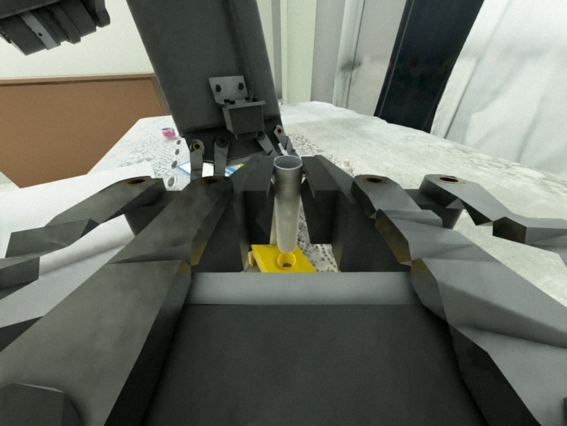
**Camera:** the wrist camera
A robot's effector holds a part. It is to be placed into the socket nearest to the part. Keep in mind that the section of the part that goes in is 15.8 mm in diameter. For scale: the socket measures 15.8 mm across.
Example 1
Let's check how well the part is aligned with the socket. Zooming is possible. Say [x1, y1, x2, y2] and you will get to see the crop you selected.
[230, 170, 340, 280]
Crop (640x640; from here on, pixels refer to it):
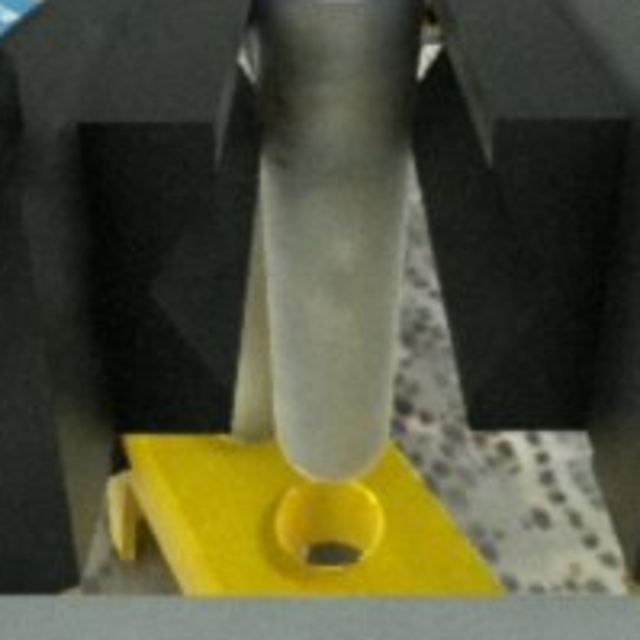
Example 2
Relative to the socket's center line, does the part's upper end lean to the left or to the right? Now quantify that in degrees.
1° right
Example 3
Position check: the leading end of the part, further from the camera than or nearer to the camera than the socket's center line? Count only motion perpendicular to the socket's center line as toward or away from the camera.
Nearer
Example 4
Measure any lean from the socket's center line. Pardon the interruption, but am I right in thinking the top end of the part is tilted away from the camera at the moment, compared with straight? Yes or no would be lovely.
No
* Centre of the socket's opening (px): (329, 520)
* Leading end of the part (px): (332, 450)
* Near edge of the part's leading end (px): (332, 489)
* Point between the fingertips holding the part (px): (336, 34)
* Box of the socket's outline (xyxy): [278, 479, 380, 565]
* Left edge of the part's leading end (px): (285, 450)
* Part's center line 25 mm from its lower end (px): (333, 329)
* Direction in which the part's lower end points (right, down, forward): [0.00, 0.74, 0.67]
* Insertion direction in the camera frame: [0.02, 0.76, 0.65]
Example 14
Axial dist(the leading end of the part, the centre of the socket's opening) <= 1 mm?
No
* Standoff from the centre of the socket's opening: 2.0 cm
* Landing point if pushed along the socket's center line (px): (333, 531)
